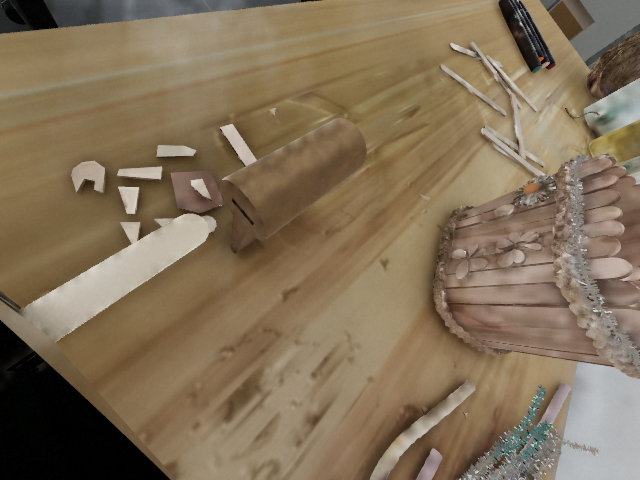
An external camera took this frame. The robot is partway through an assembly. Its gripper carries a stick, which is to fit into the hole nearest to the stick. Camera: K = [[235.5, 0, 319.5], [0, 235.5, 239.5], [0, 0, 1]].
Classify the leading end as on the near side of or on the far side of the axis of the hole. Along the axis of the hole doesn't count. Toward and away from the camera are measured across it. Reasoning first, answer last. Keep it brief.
Leading end at (205, 221), hole at (242, 211)
Gap along the axis ≈ 10.7 mm
Pushed straight in, it lands at (234, 203)
Its miss has a component of 1.8 px to the far side
Scale that way ≈ 0.95 px/mm
Offset = 1.8 / 0.95 = 1.9 mm
Answer: Far side
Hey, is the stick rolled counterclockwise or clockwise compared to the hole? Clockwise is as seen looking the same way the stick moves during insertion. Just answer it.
Clockwise
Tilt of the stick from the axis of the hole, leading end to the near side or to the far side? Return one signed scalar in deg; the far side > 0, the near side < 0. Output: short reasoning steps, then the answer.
Leading end at (205, 221)
30 mm back along its center line: (98, 288)
If it were straight, that would be at (97, 287)
The difference has a component of 0.3 px to the far side
At about 1.06 px/mm, that's 0.3 / 1.06 = 0.3 mm
Its back end leans asin(0.3 / 30) = 1° that way, so its leading end points to the near side
Answer: -1
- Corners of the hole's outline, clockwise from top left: (232, 197), (254, 223), (252, 225), (231, 200)
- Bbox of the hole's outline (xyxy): [231, 197, 254, 225]
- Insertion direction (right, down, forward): [0.66, -0.58, 0.47]
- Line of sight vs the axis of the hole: 72°
